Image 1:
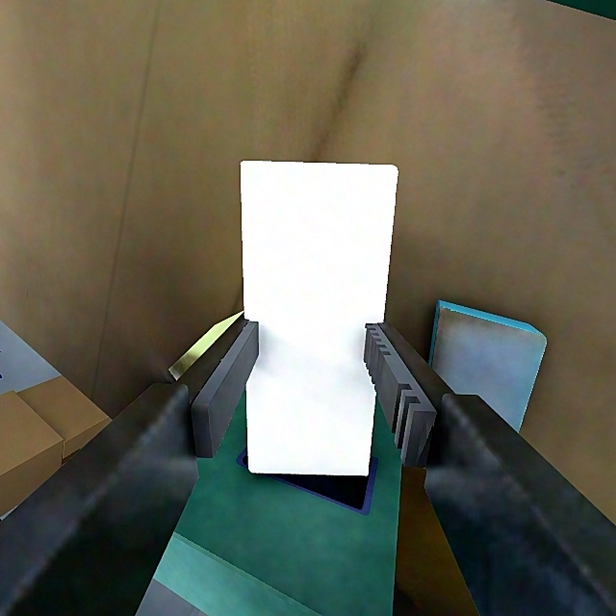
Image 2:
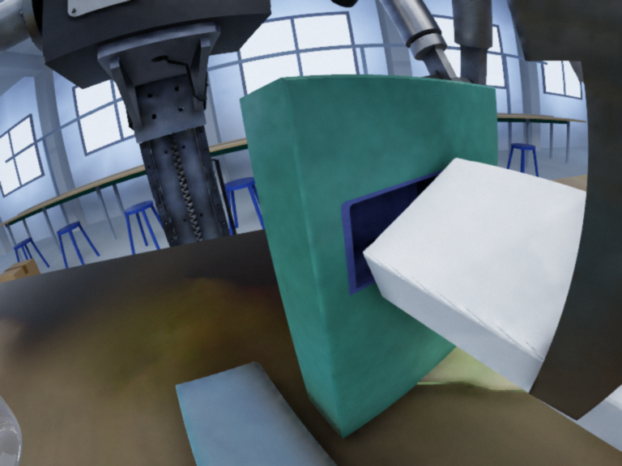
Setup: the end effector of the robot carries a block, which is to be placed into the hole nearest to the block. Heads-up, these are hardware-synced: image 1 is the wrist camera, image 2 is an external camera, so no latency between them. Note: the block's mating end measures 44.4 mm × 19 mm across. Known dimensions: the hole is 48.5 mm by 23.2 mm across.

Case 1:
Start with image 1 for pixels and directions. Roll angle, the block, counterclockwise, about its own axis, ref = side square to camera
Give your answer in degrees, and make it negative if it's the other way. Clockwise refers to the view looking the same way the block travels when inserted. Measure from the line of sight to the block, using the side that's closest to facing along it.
2
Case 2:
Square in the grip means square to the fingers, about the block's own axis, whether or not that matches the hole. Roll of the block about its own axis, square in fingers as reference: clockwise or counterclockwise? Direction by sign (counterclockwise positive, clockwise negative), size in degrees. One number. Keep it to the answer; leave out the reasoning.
1
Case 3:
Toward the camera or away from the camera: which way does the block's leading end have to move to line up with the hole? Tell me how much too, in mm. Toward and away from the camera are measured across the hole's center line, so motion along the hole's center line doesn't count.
away, 0.5 mm
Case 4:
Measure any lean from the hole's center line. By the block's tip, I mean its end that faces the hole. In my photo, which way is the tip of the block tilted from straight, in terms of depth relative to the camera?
Toward the camera
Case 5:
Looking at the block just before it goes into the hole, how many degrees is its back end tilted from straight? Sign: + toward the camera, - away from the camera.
-4°
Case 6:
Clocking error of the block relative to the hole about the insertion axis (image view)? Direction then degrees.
CCW 22 deg
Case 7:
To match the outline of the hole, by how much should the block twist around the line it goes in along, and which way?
Clockwise, 22°.
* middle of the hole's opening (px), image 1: (307, 460)
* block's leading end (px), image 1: (308, 457)
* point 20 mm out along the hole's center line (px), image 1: (308, 418)
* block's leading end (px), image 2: (421, 221)
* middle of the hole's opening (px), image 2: (416, 220)
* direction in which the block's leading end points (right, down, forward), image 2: [-0.55, -0.32, 0.78]
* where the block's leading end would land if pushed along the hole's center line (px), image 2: (415, 220)
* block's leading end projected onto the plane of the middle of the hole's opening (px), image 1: (308, 461)
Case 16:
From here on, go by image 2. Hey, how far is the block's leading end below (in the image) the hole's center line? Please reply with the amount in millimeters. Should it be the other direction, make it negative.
-0.1
